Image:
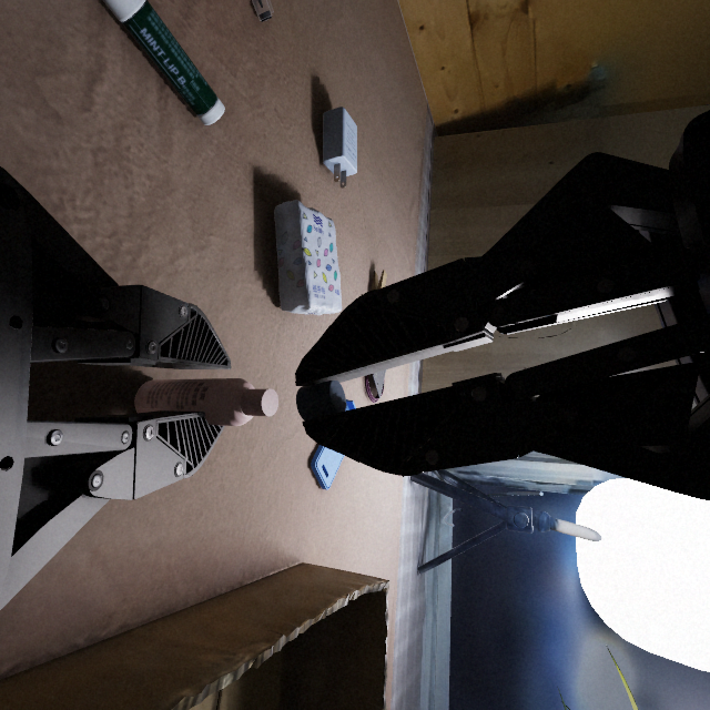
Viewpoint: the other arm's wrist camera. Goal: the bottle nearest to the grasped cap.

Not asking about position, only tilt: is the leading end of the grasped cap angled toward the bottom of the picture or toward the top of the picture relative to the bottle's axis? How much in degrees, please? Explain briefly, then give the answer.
Leading end at (305,404)
10 mm back along its center line: (327,399)
If it were straight, that would be at (327,405)
The difference has a component of 5.7 px toward the top of the picture
At about 2.56 px/mm, that's 5.7 / 2.56 = 2.2 mm
Its tail end leans asin(2.2 / 10) = 13° that way, so its leading end points toward the bottom of the picture
Final answer: Down, 13°
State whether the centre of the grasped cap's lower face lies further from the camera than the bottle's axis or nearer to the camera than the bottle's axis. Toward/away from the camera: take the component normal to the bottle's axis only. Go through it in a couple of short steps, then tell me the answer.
Leading end at (305,404), bottle at (270,402)
Gap along the axis ≈ 16.2 mm
Pushed straight on, it lands at (273,404)
Its miss has a component of 2.8 px further from the camera
Scale that way ≈ 1.48 px/mm
Offset = 2.8 / 1.48 = 1.9 mm
Final answer: Further
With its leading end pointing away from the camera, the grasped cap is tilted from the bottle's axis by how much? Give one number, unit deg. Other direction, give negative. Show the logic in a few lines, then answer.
If it were straight, the grasped cap would be seen about 57° from end-on
It's seen about 59° from end-on
Its tail end leans 59 - 57 = 2° further from the camera, so its leading end points nearer to the camera
Final answer: -2
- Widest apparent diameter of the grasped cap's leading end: 38 px
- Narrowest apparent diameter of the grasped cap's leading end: 19 px
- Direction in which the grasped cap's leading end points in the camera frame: [-0.89, 0.26, 0.37]
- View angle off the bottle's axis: 52°
